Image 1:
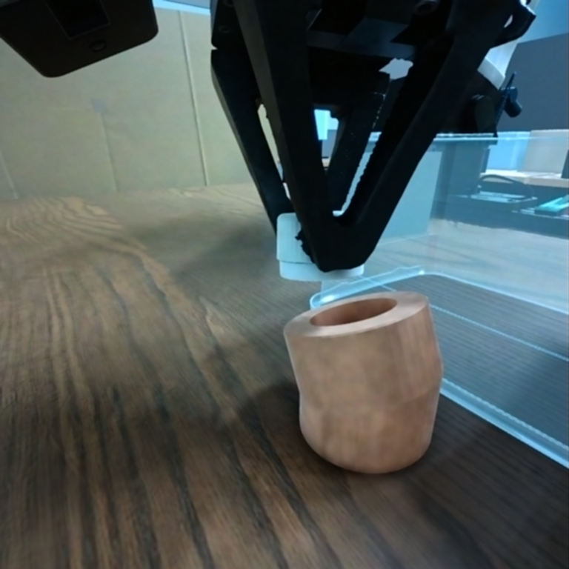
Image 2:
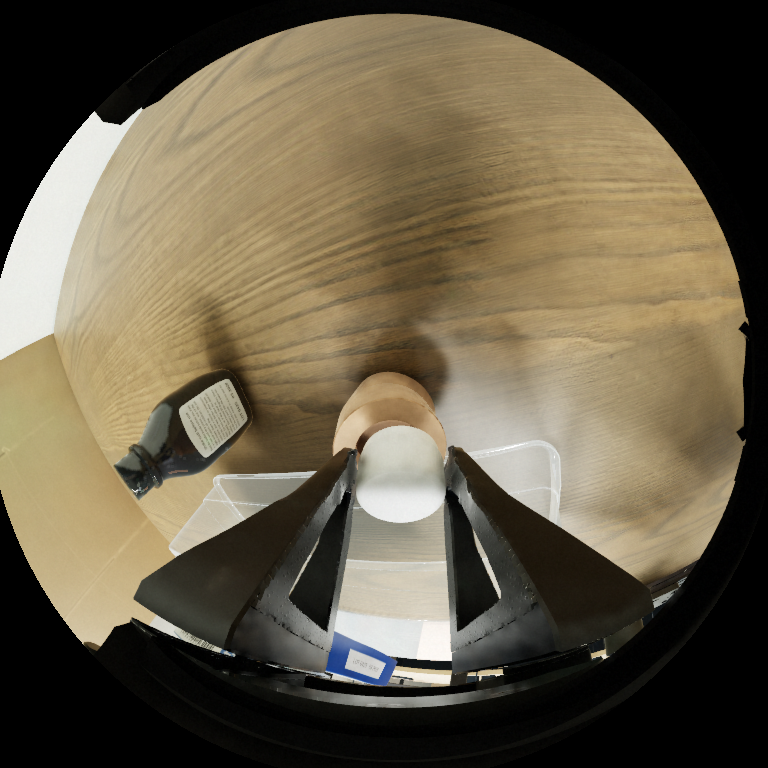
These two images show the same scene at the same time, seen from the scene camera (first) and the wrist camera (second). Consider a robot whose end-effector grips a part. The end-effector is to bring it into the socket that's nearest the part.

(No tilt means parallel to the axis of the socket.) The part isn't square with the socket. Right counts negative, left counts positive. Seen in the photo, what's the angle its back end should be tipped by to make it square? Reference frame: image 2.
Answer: -8.7°
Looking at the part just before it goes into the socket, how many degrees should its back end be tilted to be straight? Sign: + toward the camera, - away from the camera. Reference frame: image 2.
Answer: +9.9°
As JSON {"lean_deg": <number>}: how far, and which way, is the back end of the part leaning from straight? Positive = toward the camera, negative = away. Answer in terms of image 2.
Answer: {"lean_deg": -9.9}
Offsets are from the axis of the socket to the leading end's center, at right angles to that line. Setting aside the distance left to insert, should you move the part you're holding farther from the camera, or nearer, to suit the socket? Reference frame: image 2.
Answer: Farther
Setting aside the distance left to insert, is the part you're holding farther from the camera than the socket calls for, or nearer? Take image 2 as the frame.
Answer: Nearer
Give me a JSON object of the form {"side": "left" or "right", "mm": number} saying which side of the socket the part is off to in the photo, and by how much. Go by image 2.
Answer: {"side": "right", "mm": 4}
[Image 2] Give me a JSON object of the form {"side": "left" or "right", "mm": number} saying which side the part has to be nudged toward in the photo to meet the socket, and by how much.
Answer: {"side": "left", "mm": 4}
